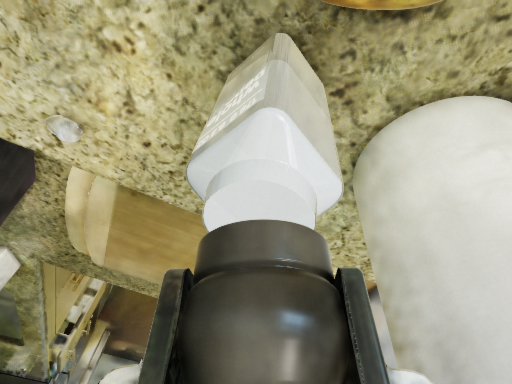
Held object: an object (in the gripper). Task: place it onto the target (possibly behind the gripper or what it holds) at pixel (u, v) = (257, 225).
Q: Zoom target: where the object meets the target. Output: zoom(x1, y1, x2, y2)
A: zoom(100, 74, 410, 384)
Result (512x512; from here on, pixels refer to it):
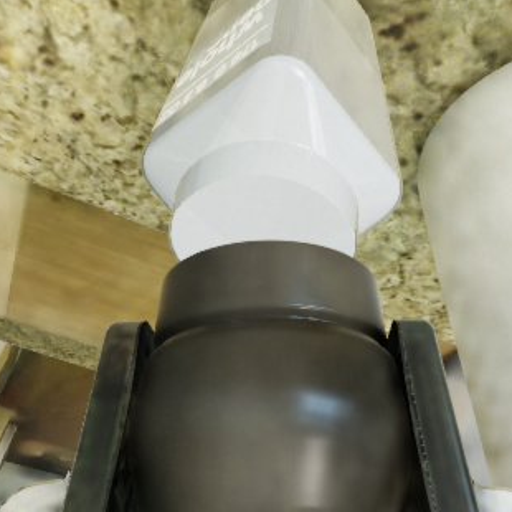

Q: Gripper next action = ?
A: Swing the object's rear end 6° left and 12° towards the camera, pivoting on its leading end. Shift the object 2.9 mm left and 6.7 mm towards the camera. Then slide it straight on.

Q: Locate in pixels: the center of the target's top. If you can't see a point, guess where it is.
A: x=260, y=249

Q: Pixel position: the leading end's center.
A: x=269, y=293

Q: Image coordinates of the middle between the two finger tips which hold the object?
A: x=270, y=331

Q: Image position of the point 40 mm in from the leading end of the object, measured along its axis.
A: x=272, y=510

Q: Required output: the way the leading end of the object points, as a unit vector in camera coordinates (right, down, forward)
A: [0.00, -0.81, 0.59]

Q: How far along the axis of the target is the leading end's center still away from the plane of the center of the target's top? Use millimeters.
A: 6.6 mm

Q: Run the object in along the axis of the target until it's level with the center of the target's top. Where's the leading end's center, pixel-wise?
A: x=271, y=270

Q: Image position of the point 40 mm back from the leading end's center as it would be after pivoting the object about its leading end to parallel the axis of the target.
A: x=250, y=498
